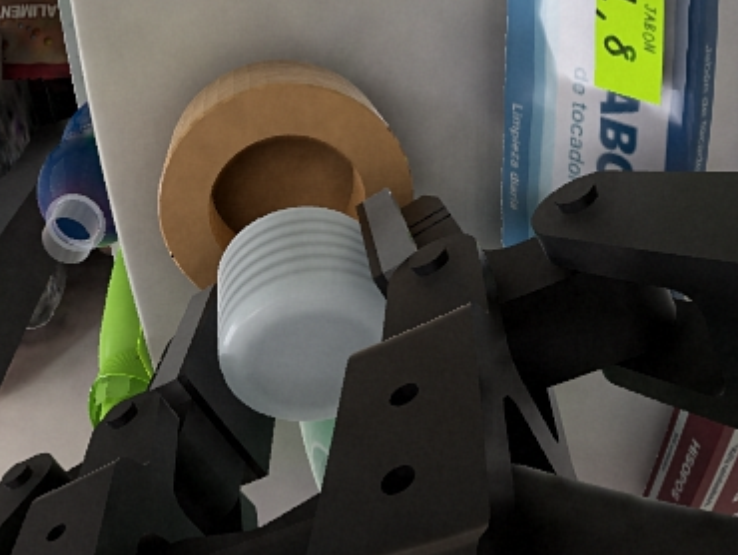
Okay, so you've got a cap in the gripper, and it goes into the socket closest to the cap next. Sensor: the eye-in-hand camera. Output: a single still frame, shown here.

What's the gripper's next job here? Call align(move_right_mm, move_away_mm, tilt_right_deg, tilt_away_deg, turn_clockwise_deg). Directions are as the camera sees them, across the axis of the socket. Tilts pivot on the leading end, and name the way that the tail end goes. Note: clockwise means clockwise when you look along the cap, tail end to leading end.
align(-0.1, -7.0, 1, -5, 0)
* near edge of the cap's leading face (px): (287, 207)
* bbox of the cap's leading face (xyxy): [217, 206, 383, 341]
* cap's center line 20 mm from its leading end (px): (315, 354)
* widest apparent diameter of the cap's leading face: 168 px
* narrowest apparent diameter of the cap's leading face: 134 px
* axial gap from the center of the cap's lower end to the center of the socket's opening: 14.6 mm
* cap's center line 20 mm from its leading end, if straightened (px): (314, 345)
